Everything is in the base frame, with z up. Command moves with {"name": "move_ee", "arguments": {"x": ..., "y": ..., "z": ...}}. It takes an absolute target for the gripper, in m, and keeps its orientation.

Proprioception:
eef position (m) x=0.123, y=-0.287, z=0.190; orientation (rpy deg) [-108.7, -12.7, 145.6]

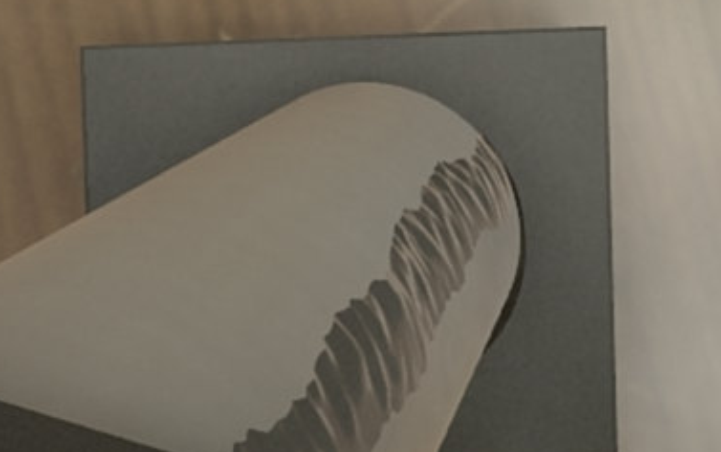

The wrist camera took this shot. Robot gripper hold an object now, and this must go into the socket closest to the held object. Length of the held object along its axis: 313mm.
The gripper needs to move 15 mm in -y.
{"name": "move_ee", "arguments": {"x": 0.123, "y": -0.302, "z": 0.190}}
